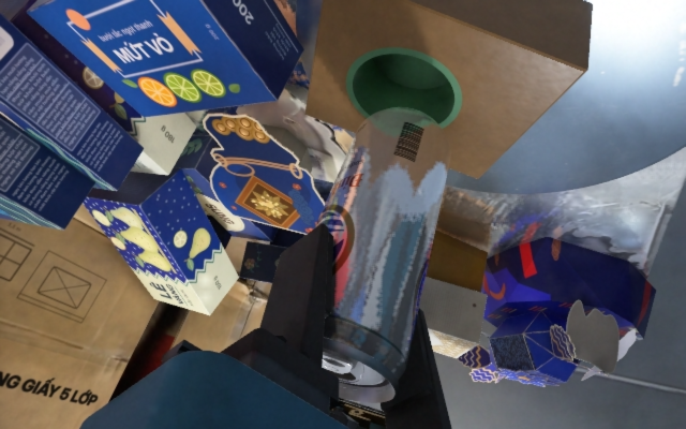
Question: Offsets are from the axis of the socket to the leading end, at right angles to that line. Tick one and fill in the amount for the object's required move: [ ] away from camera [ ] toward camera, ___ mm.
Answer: Toward camera, 19 mm

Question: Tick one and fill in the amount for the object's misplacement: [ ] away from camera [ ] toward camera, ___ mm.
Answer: Away from camera, 19 mm

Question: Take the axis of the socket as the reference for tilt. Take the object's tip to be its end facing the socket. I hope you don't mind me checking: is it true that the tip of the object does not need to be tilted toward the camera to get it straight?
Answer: No

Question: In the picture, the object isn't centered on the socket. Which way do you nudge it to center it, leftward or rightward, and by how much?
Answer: Leftward, 9 mm

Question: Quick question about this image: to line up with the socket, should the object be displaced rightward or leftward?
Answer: It should be displaced leftward.

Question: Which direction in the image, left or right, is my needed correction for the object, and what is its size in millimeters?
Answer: Left, 9 mm
